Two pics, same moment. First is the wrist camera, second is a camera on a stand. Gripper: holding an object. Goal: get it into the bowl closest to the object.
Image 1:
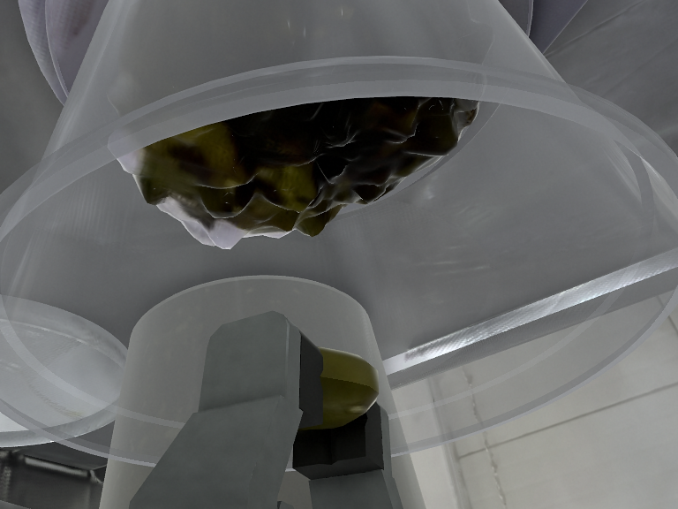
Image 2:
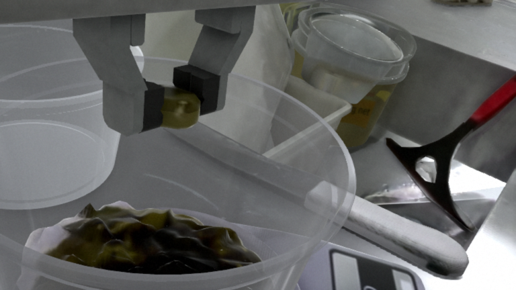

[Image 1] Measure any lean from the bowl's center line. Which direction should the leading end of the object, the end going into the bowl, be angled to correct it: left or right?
left
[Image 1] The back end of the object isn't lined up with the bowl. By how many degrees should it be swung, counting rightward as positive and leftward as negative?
+8°
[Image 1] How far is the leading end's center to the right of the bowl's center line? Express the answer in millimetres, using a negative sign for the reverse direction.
-7.3
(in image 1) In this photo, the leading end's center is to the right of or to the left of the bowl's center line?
Left
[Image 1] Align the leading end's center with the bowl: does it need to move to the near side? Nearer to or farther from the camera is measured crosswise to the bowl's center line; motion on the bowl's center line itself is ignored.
No
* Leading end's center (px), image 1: [310, 369]
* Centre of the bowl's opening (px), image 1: [342, 360]
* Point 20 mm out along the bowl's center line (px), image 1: [355, 446]
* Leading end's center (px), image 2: [167, 118]
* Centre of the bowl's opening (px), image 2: [162, 135]
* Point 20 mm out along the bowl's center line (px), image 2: [166, 89]
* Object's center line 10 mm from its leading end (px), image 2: [168, 94]
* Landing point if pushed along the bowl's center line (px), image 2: [166, 125]
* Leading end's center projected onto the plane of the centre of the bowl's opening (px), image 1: [309, 356]
